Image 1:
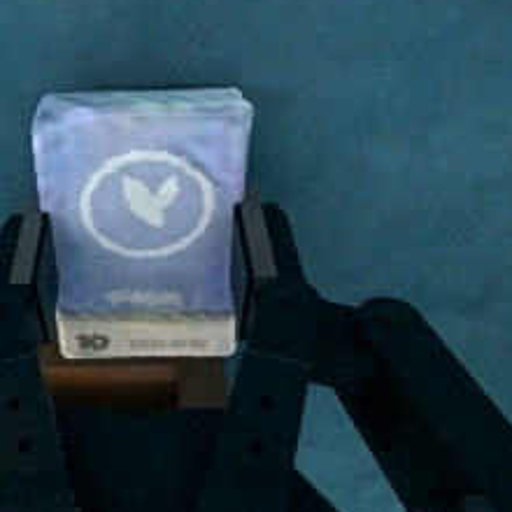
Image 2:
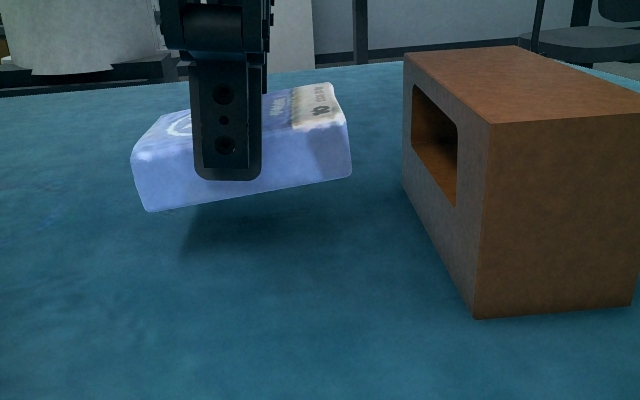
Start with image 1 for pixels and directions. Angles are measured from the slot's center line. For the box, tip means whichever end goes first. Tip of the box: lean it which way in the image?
Right
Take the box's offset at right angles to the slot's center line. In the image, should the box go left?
Yes
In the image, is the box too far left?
No
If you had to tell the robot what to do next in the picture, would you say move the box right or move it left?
I'd say move it left.
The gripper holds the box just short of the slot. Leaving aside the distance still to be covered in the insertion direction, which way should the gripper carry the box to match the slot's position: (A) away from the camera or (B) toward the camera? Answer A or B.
A
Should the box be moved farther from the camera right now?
Yes
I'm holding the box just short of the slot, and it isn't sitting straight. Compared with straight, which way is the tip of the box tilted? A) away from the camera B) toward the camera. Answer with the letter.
B
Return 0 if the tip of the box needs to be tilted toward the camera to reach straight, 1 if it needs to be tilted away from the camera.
1
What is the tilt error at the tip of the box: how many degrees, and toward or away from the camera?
7° toward the camera
